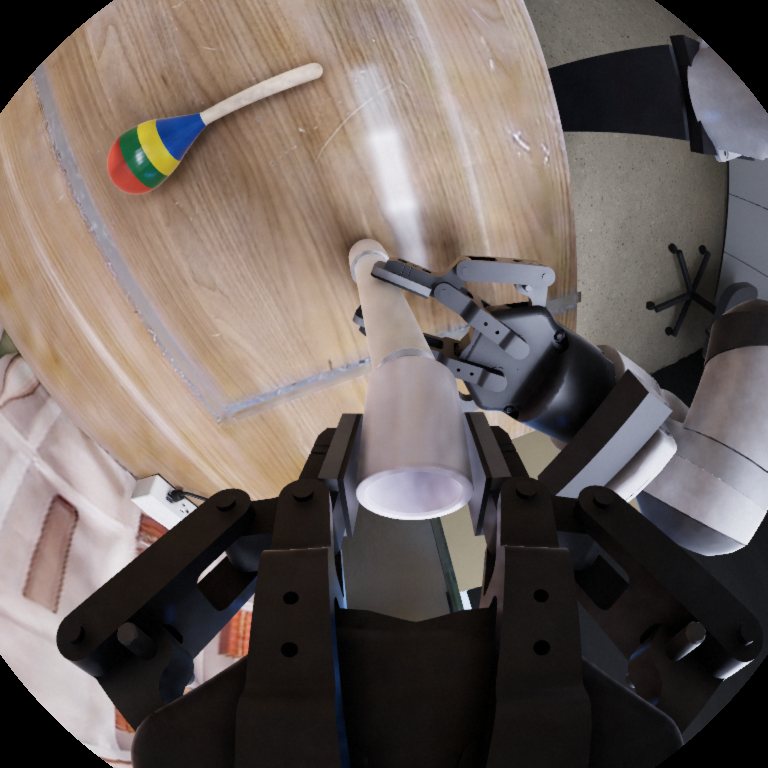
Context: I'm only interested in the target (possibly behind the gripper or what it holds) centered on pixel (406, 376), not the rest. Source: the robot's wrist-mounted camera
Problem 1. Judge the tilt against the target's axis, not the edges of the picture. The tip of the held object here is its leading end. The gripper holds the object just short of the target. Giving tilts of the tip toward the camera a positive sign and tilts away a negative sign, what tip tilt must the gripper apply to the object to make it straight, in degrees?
-2°

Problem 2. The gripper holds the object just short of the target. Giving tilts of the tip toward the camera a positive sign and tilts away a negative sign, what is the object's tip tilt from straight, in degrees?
+2°

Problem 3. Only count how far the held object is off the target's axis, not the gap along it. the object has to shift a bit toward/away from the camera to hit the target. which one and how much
away, 2.9 mm

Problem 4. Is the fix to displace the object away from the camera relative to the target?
Yes

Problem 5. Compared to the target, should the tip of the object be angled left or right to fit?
Left.

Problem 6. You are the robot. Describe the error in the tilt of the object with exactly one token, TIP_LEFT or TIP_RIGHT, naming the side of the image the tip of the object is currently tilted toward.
TIP_RIGHT
